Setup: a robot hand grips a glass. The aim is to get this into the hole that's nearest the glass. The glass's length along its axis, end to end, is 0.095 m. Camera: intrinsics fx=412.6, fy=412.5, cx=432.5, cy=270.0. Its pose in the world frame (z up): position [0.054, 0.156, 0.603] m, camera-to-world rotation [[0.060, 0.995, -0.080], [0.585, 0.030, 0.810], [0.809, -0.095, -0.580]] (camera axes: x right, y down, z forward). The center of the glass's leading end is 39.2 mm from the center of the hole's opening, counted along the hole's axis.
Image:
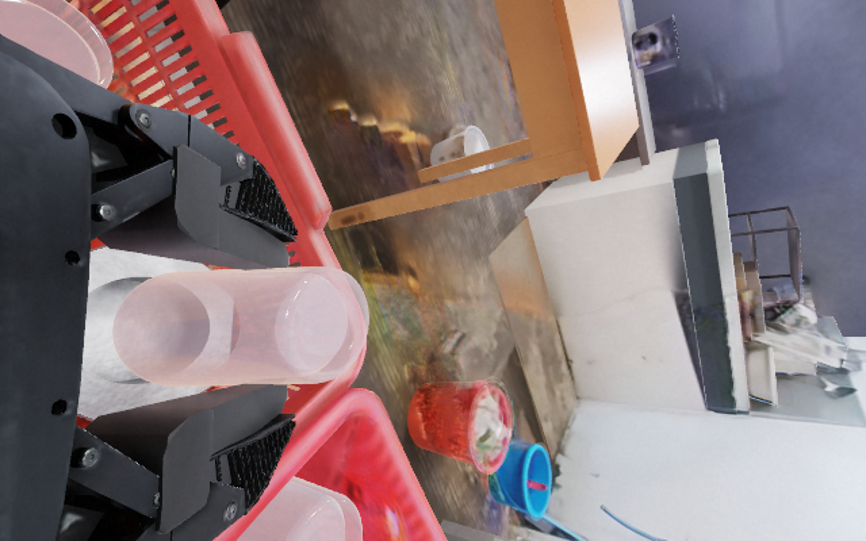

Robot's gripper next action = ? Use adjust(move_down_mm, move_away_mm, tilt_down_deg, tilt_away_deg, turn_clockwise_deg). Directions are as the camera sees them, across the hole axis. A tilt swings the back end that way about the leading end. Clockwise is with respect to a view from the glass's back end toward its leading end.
adjust(0.3, -3.3, -1, -10, 0)

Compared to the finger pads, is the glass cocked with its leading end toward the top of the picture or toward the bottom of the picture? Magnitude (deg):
up, 1°

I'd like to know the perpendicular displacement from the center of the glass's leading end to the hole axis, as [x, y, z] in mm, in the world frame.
[0.1, -3.3, 0.0]

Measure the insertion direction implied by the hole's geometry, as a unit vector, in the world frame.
[0.00, 0.00, -1.00]

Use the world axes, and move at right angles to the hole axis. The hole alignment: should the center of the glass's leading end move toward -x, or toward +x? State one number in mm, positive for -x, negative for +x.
0

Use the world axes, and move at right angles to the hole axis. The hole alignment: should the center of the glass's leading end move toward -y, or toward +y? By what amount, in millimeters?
-y, 3 mm

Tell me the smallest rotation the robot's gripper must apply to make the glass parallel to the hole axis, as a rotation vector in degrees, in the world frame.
[10, -1, 0]
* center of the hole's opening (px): [146, 329]
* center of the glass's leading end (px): [185, 327]
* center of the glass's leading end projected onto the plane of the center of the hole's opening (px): [153, 328]
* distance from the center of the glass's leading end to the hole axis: 3 mm
